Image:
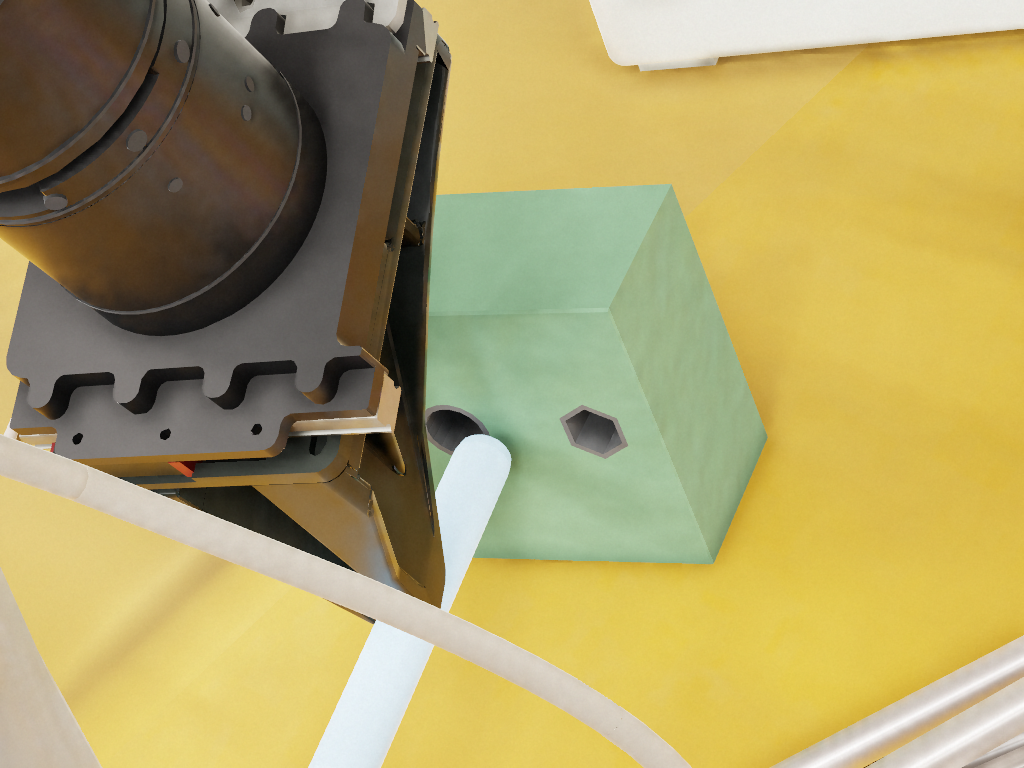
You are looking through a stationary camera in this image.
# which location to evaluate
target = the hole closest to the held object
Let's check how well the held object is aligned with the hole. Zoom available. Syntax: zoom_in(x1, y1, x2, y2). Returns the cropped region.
zoom_in(390, 340, 610, 560)
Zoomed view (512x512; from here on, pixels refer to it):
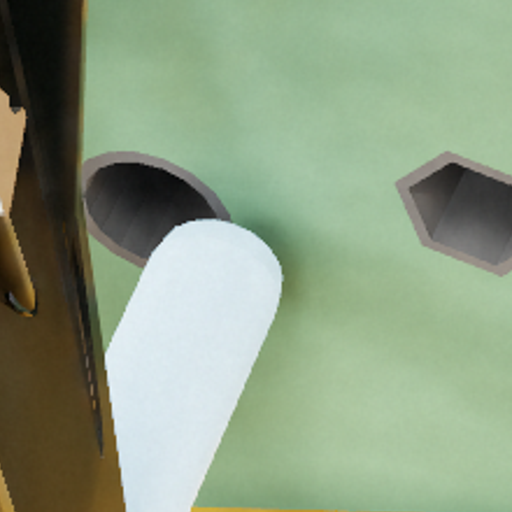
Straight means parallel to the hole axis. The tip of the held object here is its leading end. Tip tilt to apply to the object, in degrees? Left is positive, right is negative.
-2.6°
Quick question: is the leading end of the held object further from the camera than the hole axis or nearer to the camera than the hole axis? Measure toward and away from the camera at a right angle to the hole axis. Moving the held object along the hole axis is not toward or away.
nearer
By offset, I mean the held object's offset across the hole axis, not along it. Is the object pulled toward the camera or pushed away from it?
pulled
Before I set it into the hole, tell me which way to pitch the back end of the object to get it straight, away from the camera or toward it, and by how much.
Away from the camera by 1.7°
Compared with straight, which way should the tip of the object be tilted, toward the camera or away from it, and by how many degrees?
Toward the camera, 1.7°
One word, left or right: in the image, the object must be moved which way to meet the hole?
left
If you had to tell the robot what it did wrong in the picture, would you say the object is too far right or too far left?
I'd say it's too far right.
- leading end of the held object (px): (225, 258)
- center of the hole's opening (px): (151, 213)
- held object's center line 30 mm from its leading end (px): (126, 478)
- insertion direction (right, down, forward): [0.35, -0.67, 0.65]
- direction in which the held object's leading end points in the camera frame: [0.30, -0.68, 0.67]
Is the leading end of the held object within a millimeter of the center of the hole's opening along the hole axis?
no
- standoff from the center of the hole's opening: 3.7 mm
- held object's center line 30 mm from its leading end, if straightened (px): (110, 476)
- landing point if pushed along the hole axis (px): (238, 232)
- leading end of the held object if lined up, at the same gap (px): (138, 239)
